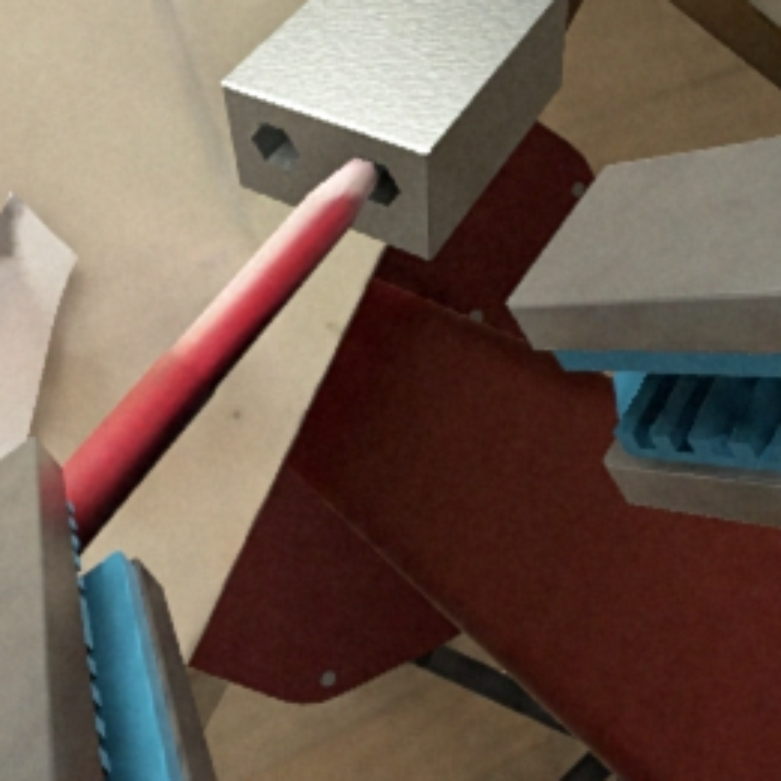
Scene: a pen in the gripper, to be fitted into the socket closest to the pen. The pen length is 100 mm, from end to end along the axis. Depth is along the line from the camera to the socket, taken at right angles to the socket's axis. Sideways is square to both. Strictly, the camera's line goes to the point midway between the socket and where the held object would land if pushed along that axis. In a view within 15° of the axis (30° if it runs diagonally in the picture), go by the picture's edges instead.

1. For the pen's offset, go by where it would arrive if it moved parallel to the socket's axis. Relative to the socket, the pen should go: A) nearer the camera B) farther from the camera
B
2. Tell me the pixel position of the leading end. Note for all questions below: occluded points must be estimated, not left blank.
[372, 162]
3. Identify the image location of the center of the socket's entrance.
[373, 181]
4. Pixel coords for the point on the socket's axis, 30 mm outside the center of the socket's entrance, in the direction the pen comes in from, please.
[275, 296]
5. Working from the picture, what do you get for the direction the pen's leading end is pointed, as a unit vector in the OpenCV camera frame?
[0.56, -0.59, 0.58]
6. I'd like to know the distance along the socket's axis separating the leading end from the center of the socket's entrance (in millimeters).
2.1 mm
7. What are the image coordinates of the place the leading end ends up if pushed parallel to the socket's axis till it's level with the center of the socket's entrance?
[379, 155]
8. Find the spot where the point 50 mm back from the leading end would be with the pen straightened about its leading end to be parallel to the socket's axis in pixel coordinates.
[190, 373]
